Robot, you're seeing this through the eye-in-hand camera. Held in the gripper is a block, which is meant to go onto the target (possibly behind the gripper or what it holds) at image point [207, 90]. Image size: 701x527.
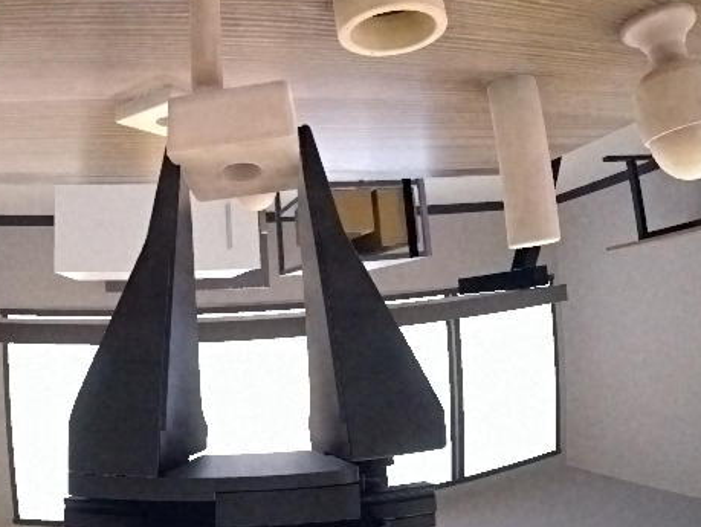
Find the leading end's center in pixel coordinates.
(238, 119)

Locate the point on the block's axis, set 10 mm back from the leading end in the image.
(240, 152)

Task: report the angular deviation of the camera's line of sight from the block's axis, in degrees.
57.0

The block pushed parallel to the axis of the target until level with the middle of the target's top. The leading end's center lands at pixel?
(236, 86)

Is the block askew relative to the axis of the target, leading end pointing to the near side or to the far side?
Far side

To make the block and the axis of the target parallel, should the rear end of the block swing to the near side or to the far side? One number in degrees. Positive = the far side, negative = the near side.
+14.0

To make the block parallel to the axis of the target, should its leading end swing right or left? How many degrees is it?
0.0 degrees

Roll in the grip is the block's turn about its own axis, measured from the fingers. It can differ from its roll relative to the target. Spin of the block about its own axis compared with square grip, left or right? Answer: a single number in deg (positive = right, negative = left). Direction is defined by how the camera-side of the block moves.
-8.9

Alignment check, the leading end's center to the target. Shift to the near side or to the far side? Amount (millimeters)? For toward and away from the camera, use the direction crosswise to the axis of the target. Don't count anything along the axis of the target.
2 mm to the far side

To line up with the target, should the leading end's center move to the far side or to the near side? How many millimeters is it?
2 mm to the far side

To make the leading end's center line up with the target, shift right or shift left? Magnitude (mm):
8 mm left

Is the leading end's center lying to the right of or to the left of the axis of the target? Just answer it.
Right

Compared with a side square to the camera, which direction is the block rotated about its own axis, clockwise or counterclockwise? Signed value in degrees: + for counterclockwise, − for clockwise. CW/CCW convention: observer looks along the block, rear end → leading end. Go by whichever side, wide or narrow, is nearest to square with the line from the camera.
+9.7

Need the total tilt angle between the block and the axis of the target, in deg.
14.0

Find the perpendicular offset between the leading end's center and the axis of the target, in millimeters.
8
